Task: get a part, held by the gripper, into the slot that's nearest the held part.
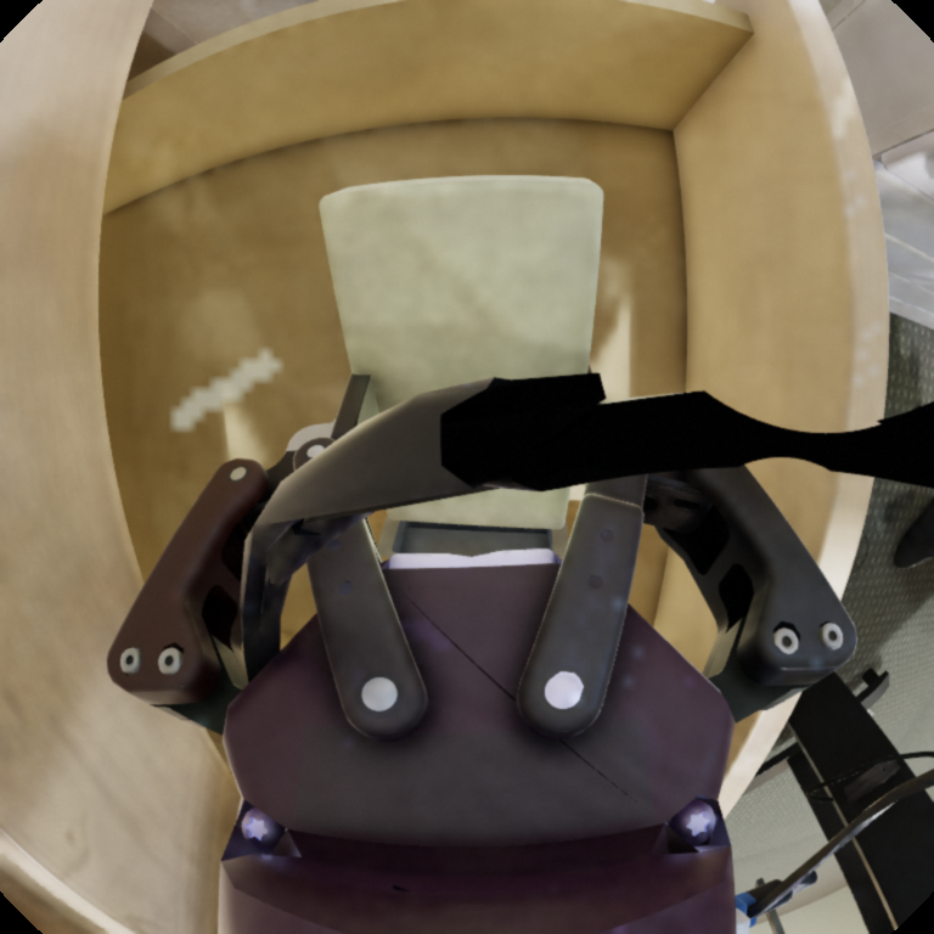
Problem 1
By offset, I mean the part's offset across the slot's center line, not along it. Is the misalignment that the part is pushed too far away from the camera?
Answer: No
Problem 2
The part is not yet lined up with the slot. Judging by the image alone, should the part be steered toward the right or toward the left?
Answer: Toward the left
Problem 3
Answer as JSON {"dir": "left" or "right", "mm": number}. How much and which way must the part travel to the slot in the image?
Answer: {"dir": "left", "mm": 2}
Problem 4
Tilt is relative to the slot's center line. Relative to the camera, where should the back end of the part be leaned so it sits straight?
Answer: Away from the camera
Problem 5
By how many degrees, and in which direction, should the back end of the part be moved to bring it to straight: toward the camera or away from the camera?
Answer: 2°, away from the camera
